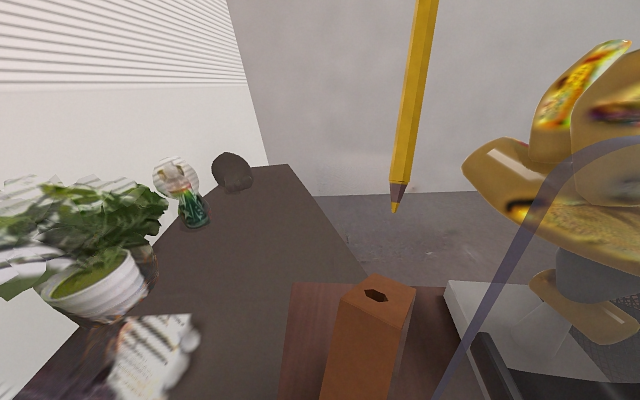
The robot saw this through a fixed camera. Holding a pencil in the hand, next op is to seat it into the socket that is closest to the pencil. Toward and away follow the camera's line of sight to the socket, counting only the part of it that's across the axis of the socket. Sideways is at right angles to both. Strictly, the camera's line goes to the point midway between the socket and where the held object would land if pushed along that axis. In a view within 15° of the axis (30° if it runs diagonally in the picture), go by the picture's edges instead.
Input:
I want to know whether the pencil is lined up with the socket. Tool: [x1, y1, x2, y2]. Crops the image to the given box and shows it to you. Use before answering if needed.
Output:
[240, 110, 480, 350]
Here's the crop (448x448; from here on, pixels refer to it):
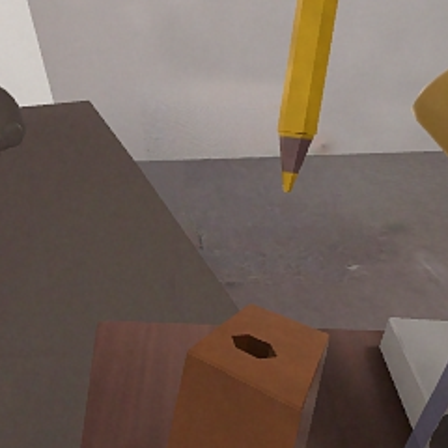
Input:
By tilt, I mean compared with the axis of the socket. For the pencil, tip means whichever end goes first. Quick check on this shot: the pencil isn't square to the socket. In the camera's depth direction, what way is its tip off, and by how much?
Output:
Away from the camera, 6°
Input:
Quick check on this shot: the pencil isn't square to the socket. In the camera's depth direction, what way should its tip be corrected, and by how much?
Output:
Toward the camera, 6°
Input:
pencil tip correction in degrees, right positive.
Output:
-3
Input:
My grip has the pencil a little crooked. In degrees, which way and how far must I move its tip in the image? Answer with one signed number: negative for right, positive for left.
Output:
3°
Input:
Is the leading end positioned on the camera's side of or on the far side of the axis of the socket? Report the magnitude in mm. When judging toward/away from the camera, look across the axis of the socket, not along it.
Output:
far side, 3.3 mm
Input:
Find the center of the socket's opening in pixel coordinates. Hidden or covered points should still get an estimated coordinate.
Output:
(253, 345)
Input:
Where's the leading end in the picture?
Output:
(286, 191)
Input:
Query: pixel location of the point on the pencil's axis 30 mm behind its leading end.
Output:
(310, 41)
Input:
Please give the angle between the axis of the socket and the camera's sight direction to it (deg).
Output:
67°
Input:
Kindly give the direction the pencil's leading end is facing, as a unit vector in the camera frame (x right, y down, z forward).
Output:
[-0.12, 0.99, 0.10]
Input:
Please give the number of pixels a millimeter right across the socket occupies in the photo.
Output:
5.5
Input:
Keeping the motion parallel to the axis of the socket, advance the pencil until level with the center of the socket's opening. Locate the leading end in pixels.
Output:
(254, 339)
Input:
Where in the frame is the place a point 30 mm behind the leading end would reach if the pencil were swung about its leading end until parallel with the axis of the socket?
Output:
(318, 46)
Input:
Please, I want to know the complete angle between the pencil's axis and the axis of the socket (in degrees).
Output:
7°
